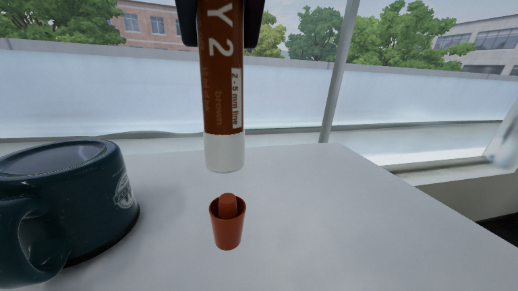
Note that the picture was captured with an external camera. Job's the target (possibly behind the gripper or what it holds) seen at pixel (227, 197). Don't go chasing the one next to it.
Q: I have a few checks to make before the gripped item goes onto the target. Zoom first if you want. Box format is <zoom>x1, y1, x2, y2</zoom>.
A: <zoom>150, 110, 310, 270</zoom>
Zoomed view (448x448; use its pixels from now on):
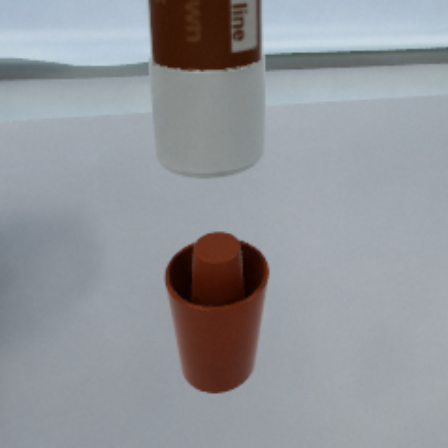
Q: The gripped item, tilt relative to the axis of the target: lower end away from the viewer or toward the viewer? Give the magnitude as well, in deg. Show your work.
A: If it were straight, the gripped item would be seen about 61° from end-on
It's seen about 66° from end-on
Its back end leans 66 - 61 = 5° away from the viewer, so its lower end points toward the viewer
Answer: Toward, 5°
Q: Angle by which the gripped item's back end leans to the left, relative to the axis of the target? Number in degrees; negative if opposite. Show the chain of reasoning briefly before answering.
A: Lower end at (211, 155)
20 mm back along its center line: (206, 35)
If it were straight, that would be at (209, 38)
The difference has a component of 2.8 px to the left
At about 6.74 px/mm, that's 2.8 / 6.74 = 0.4 mm
Its back end leans asin(0.4 / 20) = 1° that way, so its lower end points to the right
Answer: 1
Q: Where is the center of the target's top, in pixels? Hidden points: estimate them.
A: (217, 245)
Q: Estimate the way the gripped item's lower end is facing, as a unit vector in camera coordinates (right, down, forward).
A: [-0.02, 0.95, 0.32]
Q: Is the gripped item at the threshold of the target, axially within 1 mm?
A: No
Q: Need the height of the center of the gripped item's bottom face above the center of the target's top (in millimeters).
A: 18.5 mm
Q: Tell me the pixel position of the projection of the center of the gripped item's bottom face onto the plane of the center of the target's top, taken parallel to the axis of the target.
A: (213, 245)
